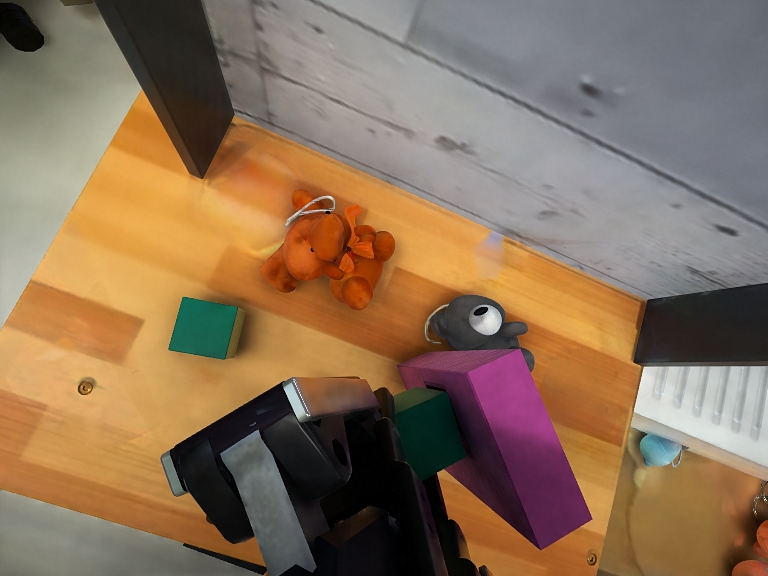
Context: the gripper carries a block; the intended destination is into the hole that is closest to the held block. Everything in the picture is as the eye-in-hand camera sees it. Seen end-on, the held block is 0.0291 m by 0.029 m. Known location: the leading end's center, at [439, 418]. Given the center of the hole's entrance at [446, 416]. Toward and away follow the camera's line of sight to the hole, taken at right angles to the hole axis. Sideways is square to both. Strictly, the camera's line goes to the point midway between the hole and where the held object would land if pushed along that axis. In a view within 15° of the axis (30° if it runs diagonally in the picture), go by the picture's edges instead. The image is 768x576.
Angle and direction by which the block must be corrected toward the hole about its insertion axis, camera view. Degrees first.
5° counterclockwise

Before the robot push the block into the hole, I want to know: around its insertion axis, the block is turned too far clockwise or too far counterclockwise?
Too far clockwise

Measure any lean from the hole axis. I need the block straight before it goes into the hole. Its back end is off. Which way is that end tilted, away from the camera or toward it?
Toward the camera.

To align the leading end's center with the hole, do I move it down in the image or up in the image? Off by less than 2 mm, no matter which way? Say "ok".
ok

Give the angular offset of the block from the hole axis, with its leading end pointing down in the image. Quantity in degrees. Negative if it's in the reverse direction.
0

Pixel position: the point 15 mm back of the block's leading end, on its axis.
[412, 431]

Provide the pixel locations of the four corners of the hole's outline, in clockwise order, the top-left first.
[425, 384], [445, 389], [471, 454], [447, 440]

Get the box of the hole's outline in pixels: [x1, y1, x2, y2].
[425, 384, 471, 454]

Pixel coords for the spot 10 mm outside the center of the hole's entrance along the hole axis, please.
[427, 425]

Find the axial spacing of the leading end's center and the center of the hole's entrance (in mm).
4.7

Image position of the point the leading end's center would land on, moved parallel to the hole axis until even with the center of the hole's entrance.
[448, 414]

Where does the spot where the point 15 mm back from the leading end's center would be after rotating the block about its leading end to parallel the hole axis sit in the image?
[410, 432]
